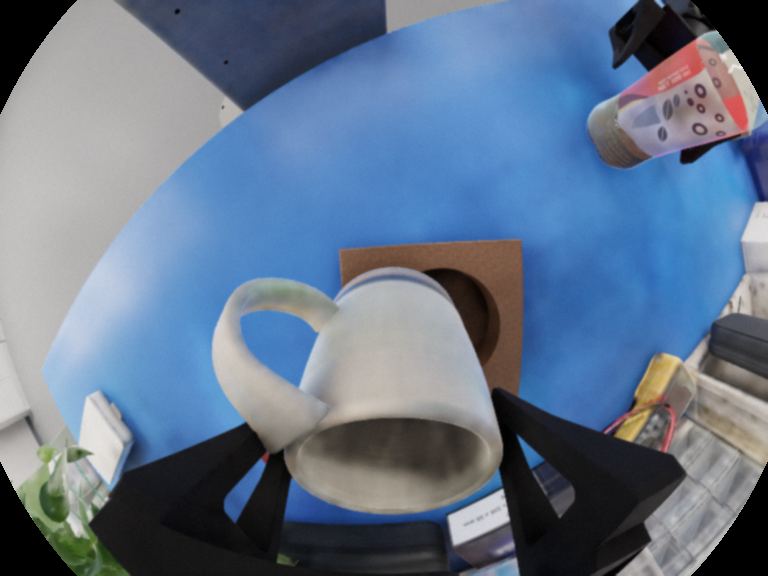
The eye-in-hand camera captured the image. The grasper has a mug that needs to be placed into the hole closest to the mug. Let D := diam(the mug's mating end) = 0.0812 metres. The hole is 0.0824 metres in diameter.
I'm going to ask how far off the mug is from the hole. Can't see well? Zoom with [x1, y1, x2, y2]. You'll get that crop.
[210, 220, 560, 570]
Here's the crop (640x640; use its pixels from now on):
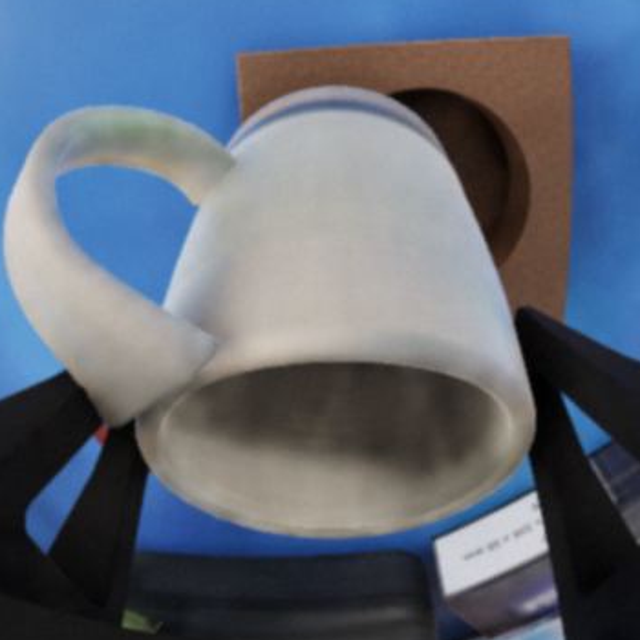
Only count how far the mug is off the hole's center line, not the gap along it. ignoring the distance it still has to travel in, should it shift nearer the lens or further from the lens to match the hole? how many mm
further from the lens, 14.0 mm
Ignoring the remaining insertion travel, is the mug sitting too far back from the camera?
No.
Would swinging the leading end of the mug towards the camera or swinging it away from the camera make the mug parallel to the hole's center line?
away
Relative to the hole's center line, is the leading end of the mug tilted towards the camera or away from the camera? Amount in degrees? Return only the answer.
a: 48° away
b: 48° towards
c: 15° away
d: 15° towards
d
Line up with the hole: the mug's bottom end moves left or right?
right
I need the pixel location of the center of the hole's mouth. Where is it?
(424, 201)
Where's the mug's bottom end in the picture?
(334, 201)
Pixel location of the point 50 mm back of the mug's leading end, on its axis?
(338, 297)
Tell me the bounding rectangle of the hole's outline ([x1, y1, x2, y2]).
[311, 88, 530, 303]
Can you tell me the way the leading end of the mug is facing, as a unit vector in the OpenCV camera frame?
[0.01, -0.36, 0.93]
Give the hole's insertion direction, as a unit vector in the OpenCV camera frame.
[0.03, -0.11, 0.99]
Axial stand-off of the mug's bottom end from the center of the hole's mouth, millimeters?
13.3 mm
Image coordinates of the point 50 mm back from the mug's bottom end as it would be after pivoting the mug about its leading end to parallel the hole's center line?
(333, 253)
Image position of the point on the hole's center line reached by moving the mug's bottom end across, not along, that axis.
(430, 211)
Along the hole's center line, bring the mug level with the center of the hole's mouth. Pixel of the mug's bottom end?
(334, 192)
